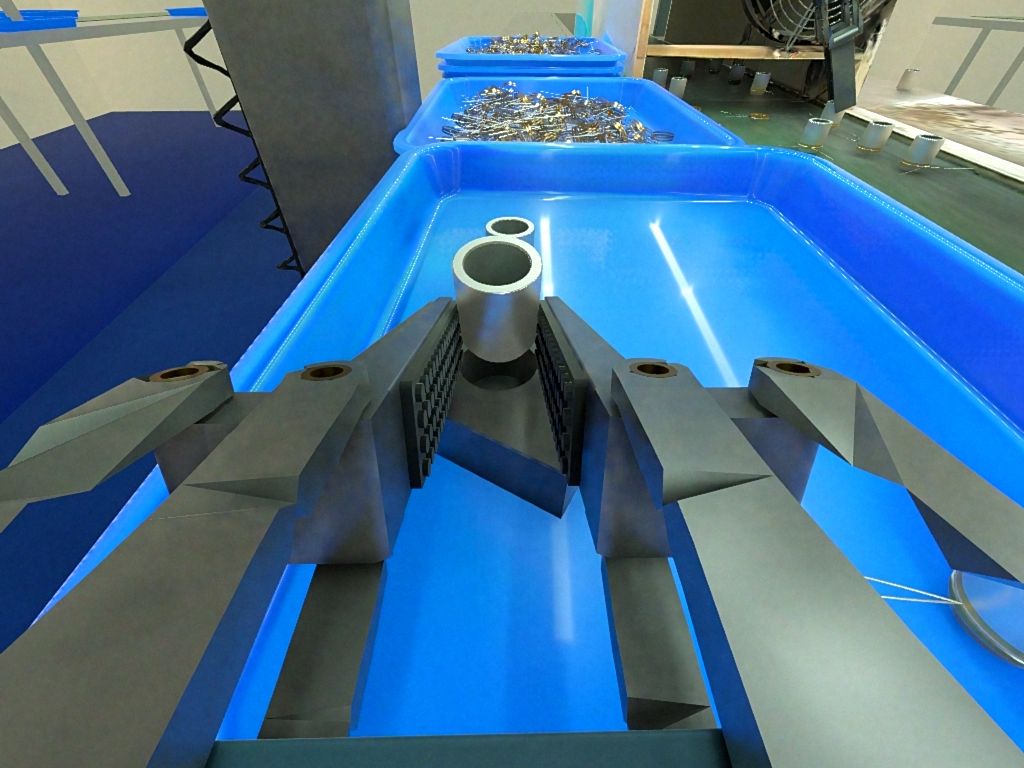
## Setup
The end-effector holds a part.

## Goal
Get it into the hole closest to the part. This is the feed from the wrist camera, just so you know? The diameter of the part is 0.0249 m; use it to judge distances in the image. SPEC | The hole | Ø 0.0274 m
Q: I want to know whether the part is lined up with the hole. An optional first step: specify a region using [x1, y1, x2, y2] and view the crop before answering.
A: [420, 200, 650, 430]
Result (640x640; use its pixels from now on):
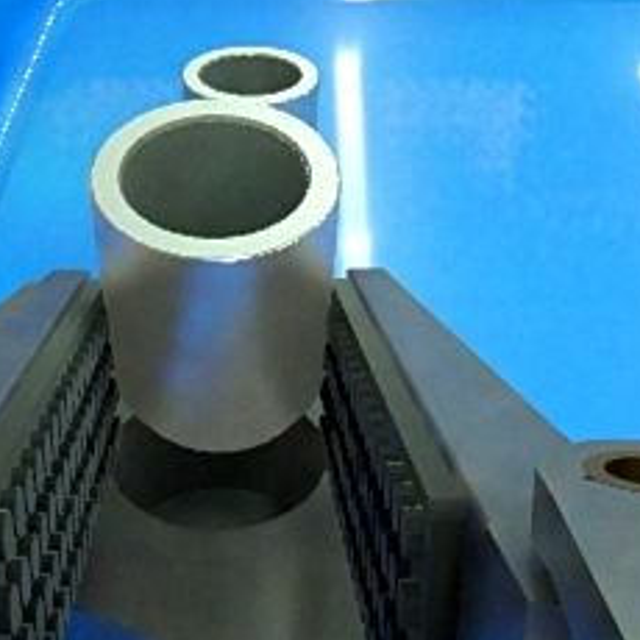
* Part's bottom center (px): (220, 385)
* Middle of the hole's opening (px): (218, 453)
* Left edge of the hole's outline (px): (108, 456)
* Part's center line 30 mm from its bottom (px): (215, 182)
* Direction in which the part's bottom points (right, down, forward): [-0.01, 0.58, 0.81]

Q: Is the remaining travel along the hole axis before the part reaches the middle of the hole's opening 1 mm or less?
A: No
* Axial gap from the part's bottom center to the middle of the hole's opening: 10 mm
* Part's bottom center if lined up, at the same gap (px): (216, 388)
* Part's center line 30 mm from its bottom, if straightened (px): (214, 150)
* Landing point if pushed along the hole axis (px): (221, 450)

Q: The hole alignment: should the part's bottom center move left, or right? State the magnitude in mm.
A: 0 mm

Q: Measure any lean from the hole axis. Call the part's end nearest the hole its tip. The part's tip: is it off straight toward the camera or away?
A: Away, by 11°.

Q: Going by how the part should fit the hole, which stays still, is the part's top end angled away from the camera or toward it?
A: The top end is angled 11 degrees toward the camera.
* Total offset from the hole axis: 1 mm
